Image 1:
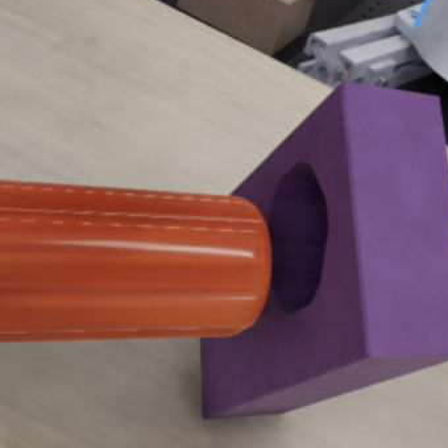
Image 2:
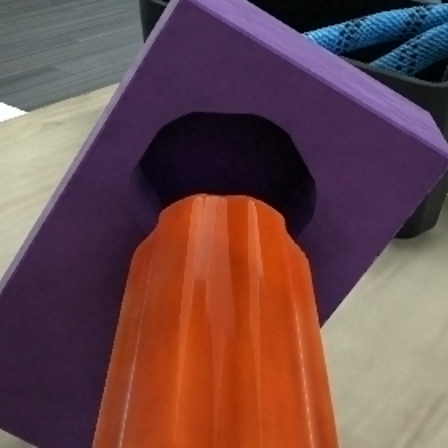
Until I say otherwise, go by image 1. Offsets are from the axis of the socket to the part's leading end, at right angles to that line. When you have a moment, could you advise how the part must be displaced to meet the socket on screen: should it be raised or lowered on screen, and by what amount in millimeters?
Raised, 6.4 mm
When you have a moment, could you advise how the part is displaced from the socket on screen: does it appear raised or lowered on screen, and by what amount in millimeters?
Lowered, 6.4 mm
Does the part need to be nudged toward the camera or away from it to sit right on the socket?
Toward it
